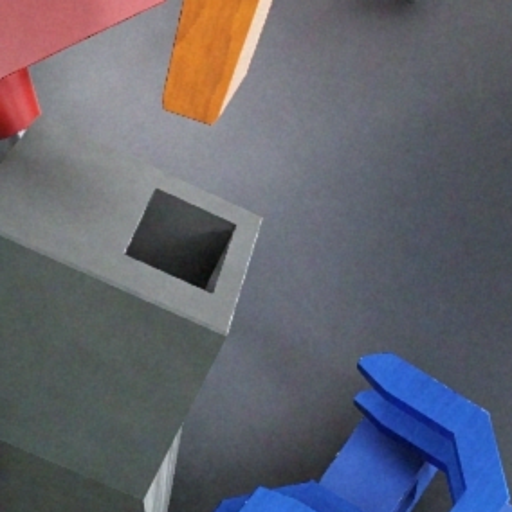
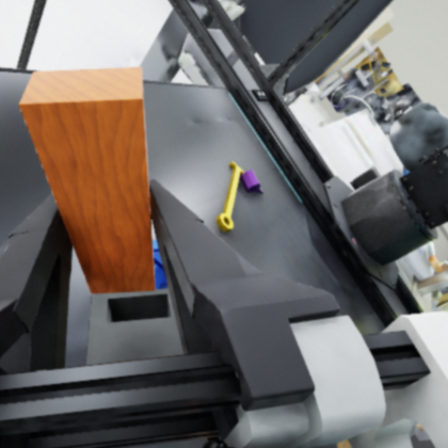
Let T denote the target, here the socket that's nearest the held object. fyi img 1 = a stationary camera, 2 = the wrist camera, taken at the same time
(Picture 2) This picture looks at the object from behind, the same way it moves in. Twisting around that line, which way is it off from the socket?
Clockwise.

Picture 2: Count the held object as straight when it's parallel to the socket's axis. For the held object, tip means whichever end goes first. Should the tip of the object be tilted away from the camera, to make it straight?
No

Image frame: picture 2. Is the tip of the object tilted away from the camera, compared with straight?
Yes

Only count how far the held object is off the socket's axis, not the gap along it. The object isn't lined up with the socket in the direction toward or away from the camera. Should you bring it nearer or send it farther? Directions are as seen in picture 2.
Farther

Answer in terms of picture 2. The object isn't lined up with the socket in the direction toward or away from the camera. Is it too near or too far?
Too near

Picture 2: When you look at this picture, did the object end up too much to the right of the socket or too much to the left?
left

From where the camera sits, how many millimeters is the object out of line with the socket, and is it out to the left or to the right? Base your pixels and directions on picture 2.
5.8 mm, to the left

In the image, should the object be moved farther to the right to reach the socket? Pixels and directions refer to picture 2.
Yes
